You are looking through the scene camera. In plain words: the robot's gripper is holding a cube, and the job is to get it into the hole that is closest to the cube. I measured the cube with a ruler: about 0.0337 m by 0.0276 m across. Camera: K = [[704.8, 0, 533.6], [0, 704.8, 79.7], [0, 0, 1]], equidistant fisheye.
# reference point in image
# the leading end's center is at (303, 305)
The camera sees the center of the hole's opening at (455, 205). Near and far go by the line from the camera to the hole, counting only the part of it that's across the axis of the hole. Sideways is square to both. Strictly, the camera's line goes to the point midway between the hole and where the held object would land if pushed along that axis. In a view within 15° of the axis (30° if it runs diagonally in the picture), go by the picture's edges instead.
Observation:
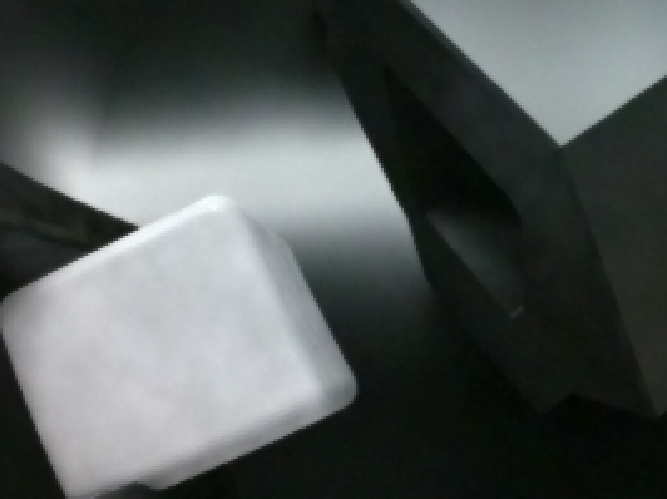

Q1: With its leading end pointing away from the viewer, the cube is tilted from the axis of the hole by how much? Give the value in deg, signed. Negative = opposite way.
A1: -7
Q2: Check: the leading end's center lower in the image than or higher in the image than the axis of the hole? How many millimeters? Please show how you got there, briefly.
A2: Leading end at (303, 305), hole at (455, 205)
Gap along the axis ≈ 24.3 mm
Pushed straight in, it lands at (457, 208)
Its miss has a component of 3.3 px toward the bottom of the picture
Scale that way ≈ 7.43 px/mm
Offset = 3.3 / 7.43 = 0.4 mm
So: 0.4 mm lower
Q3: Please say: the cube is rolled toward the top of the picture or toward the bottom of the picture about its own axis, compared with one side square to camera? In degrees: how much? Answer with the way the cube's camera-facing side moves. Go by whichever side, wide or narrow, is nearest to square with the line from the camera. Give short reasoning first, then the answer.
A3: Across its leading end, its midline runs from (261, 214) to (351, 399)
Square to the camera, that would run from (258, 212) to (353, 397)
So it's rolled about 9° toward the top of the picture
So: 9 deg up
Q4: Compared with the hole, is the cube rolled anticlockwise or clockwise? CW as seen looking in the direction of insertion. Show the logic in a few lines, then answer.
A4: Across its leading end, its midline runs from (261, 214) to (351, 399)
Matched to the hole, that would run from (271, 226) to (344, 395)
So it's rolled about 20° clockwise
So: clockwise
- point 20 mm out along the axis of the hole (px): (329, 285)
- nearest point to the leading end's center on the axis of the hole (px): (301, 302)
